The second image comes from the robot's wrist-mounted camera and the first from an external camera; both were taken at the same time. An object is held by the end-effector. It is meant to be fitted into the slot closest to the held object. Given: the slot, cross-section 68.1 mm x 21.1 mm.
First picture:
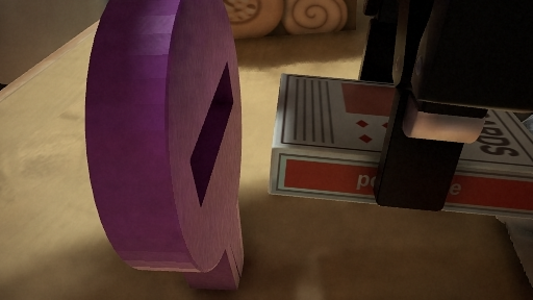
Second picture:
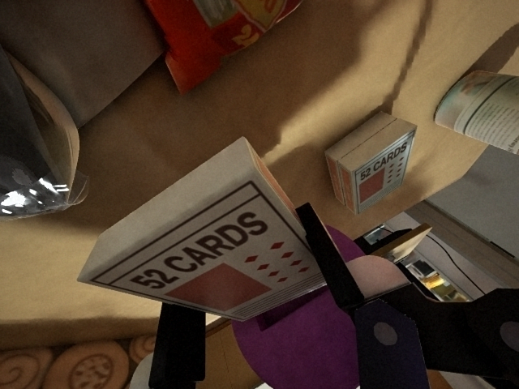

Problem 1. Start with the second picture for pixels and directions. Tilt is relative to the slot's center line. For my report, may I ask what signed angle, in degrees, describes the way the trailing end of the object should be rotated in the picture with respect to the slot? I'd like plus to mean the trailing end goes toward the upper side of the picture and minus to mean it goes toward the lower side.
-4°

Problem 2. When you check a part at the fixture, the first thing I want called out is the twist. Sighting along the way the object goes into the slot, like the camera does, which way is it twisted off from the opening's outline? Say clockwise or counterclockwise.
clockwise

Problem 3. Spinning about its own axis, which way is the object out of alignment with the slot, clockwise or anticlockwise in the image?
It's out clockwise.

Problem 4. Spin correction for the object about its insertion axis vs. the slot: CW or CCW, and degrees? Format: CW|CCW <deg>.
CCW 8

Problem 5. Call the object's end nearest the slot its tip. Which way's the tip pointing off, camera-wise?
Toward the camera.
